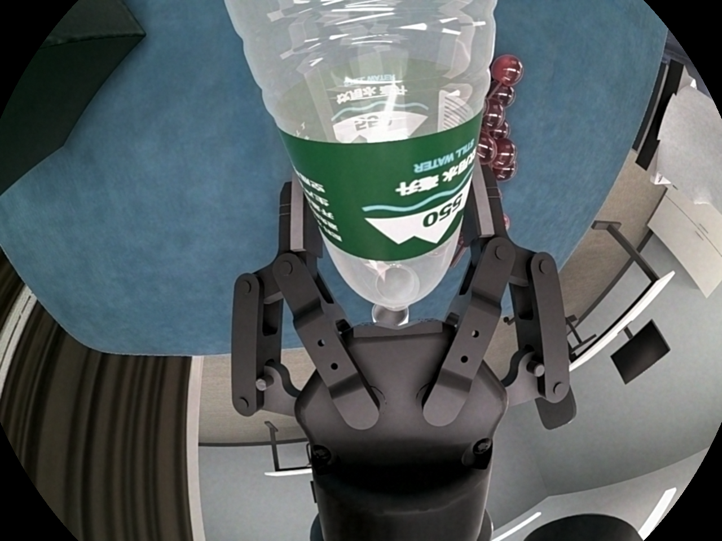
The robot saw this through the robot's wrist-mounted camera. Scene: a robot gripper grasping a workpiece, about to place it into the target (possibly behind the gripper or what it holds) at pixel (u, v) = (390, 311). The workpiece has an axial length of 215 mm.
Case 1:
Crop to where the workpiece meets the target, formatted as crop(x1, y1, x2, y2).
crop(290, 140, 520, 370)
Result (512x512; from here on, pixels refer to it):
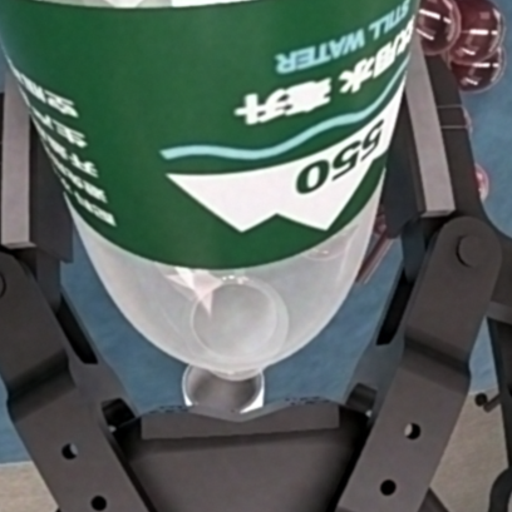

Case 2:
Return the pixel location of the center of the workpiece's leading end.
(236, 343)

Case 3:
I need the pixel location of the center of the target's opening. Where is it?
(222, 381)

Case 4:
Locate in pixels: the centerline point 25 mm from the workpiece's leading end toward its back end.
(234, 310)

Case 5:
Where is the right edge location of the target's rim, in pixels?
(258, 378)

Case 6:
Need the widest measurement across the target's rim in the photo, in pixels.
71

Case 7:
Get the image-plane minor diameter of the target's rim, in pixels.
58

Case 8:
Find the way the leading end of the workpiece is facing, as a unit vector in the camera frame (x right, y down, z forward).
[0.14, 0.48, 0.87]

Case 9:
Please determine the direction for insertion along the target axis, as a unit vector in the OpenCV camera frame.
[0.14, 0.65, 0.74]

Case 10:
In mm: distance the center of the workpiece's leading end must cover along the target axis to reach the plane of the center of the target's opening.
35.5 mm

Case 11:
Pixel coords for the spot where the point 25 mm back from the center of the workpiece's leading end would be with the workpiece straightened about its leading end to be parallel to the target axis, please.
(233, 295)

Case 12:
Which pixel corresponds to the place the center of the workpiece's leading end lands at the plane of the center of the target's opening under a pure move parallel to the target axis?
(239, 397)

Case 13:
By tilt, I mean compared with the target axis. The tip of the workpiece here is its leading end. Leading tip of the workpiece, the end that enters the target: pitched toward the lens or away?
Away

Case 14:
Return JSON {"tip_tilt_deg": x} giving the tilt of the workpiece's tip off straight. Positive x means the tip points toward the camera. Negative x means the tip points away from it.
{"tip_tilt_deg": -12.5}

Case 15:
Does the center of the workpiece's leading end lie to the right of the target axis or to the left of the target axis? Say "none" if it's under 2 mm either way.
Right

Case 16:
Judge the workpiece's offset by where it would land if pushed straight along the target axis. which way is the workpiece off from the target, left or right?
right

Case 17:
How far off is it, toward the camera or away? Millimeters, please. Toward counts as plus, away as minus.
+8.0 mm

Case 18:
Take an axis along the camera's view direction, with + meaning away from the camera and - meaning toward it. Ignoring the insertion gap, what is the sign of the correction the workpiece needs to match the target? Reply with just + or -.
+
